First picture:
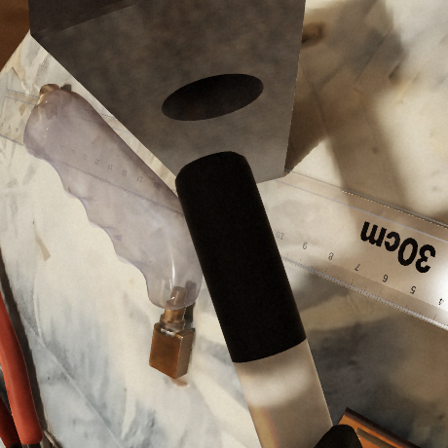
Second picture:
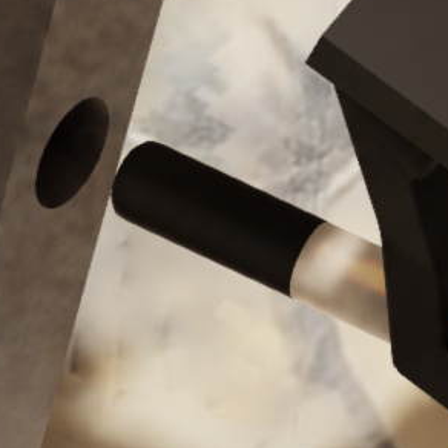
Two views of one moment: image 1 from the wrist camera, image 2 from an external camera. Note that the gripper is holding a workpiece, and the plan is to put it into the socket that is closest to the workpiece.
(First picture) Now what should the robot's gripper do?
Swing the workpiece's back end 5 degrees left, pivoting on its leading end. Move the workpiece 3 mm right and 2 mm to the far side. Then slide it straight in.

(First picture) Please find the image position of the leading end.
(208, 163)

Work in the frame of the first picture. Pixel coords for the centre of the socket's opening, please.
(213, 99)

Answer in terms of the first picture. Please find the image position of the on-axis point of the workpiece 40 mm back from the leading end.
(286, 403)

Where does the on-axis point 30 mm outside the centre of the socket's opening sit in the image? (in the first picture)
(256, 272)

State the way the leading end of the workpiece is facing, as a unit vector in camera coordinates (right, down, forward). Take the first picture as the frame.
[-0.31, -0.94, 0.15]

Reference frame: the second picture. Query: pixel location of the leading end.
(128, 174)

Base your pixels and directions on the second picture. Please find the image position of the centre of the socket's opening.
(72, 153)

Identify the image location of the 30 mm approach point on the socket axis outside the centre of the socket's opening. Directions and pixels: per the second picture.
(240, 238)

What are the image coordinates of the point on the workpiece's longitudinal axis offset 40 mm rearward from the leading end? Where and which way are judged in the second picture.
(369, 287)

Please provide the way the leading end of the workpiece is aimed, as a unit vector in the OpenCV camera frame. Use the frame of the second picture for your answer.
[-0.86, -0.39, 0.32]

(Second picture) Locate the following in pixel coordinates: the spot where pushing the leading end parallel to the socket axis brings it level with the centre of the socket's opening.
(64, 142)

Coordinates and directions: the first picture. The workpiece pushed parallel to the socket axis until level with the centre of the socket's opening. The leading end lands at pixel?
(192, 98)
